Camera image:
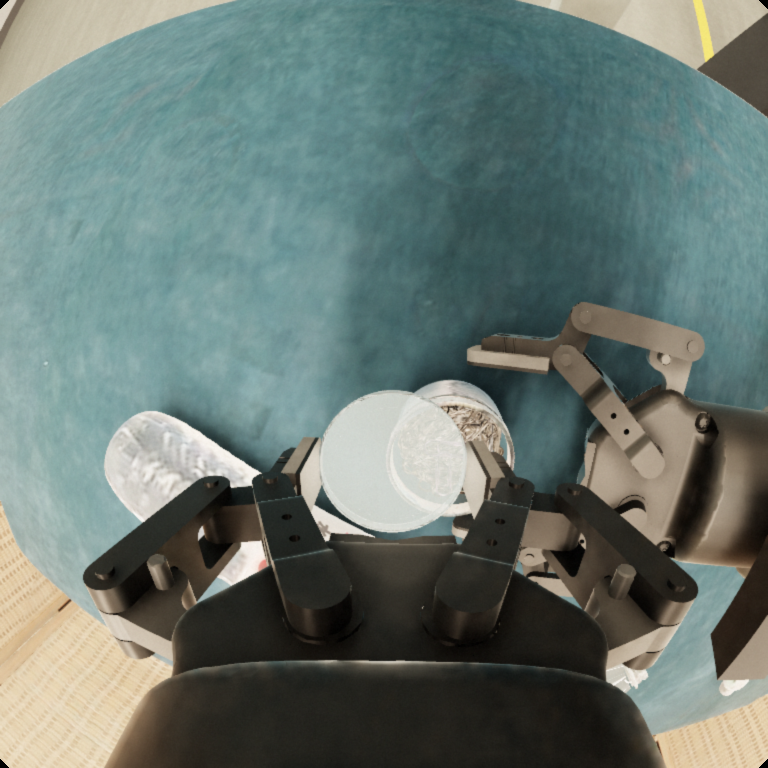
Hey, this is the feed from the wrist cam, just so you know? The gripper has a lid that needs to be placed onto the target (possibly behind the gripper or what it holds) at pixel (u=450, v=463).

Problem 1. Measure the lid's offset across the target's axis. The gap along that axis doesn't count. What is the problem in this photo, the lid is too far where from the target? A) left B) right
A
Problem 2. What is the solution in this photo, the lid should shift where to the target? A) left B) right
B
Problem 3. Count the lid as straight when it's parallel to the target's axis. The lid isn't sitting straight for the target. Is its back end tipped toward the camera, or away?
Toward
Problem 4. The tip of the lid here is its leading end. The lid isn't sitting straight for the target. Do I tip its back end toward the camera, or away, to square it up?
Away
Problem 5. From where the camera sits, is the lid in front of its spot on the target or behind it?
in front
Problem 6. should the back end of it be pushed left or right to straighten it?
left
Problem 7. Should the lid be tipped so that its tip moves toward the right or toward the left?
Its tip should move toward the right.
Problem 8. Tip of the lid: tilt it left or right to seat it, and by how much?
Right by 7°
